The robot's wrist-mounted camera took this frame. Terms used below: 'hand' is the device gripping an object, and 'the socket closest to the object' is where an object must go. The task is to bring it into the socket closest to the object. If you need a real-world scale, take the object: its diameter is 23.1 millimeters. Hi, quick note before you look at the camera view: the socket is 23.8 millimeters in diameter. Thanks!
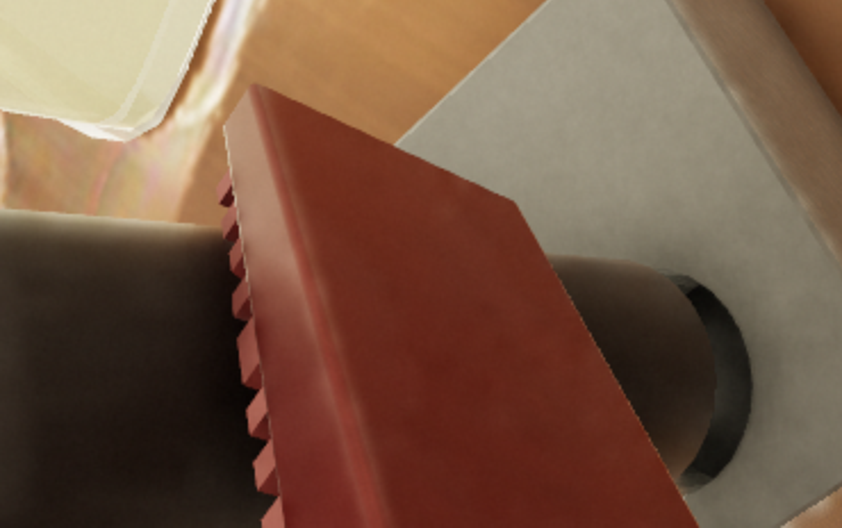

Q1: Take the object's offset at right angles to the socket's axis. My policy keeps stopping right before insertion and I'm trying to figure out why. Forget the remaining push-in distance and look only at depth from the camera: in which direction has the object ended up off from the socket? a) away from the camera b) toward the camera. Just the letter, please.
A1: b
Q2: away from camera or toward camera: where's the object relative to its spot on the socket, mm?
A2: toward camera, 2 mm
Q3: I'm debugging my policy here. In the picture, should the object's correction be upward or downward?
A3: Downward
